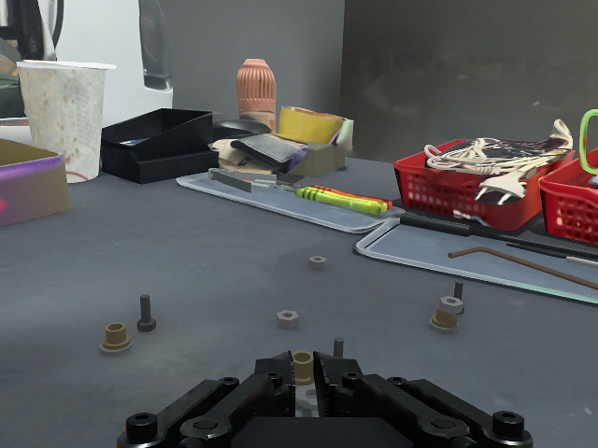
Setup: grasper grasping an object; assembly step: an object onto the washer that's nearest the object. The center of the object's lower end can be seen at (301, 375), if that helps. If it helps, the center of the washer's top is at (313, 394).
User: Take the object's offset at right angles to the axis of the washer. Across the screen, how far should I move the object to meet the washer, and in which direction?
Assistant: 5.2 mm to the right

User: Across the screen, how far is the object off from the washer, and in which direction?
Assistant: 5.2 mm to the left

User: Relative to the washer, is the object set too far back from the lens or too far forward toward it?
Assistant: Too far forward toward the lens, 10.6 mm.
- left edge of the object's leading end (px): (284, 375)
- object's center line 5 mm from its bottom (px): (301, 365)
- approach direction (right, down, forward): [-0.03, 0.95, 0.31]
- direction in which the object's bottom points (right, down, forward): [-0.02, 0.95, 0.32]
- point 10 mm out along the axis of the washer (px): (313, 374)
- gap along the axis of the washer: 15.9 mm
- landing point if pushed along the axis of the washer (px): (300, 408)
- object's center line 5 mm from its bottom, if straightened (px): (301, 365)
